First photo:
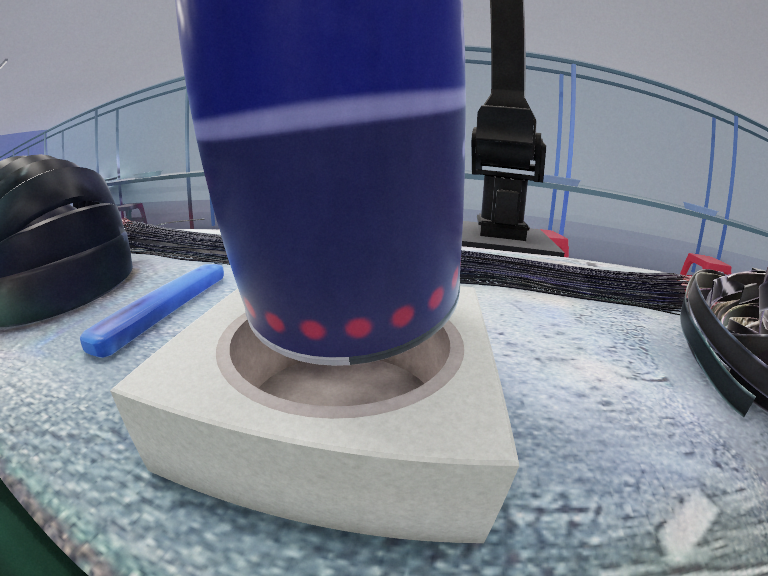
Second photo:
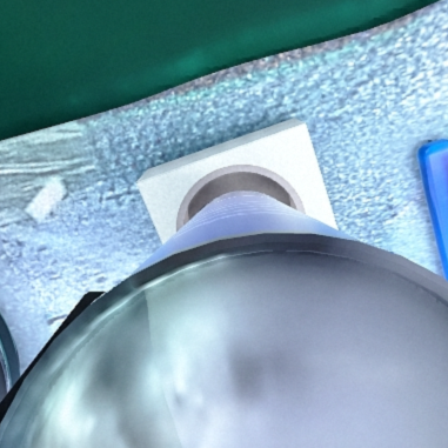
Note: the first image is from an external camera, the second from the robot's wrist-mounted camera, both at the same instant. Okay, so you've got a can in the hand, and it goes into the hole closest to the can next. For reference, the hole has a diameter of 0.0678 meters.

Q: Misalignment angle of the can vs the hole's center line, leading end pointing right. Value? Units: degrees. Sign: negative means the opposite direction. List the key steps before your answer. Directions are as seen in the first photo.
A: Leading end at [351, 287]
50 mm back along its center line: [331, 124]
If it were straight, that would be at [353, 122]
The difference has a component of 21.7 px left
At about 3.74 px/mm, that's 21.7 / 3.74 = 5.8 mm
Its tail end leans asin(5.8 / 50) = 7° that way, so its leading end points right
=> +7
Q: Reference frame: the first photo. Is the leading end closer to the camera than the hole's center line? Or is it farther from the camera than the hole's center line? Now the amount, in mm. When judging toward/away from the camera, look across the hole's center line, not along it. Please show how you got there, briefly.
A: The first photo: leading end at [351, 287], hole at [339, 334]
The second photo: leading end at [244, 251], hole at [242, 228]
Let g be the gap along the axis, d the offset away from the first photo's camera, and s the offset to the right in the first photo
s ≈ 3.9 mm
In the first photo it looks 14.7 mm out along the axis: 0.88 g + 0.48 d - 0.01 s = 14.7
In the second photo it looks 12.6 mm out along the axis: 0.38 g + 0.83 d + 0.4 s = 12.6
Solving: g = 12.7 mm, d = 7.5 mm
=> Farther, 7.5 mm
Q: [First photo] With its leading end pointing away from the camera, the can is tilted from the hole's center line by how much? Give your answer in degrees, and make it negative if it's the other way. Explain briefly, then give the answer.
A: If it were straight, the can would be seen about 69° from end-on
It's seen about 56° from end-on
Its tail end leans 69 - 56 = 13° closer to the camera, so its leading end points farther from the camera
=> +13
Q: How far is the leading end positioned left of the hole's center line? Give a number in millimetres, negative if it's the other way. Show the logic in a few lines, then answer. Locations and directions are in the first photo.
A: Leading end at [351, 287], hole at [339, 334]
Gap along the axis ≈ 12.8 mm
Pushed straight in, it lands at [351, 323]
Its miss has a component of 12.2 px right
Scale that way ≈ 3.14 px/mm
Offset = 12.2 / 3.14 = 3.9 mm
=> -3.9
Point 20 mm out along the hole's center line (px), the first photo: [338, 273]
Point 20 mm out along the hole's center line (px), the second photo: [243, 242]
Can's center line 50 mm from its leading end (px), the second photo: [247, 274]
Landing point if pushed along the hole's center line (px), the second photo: [243, 241]
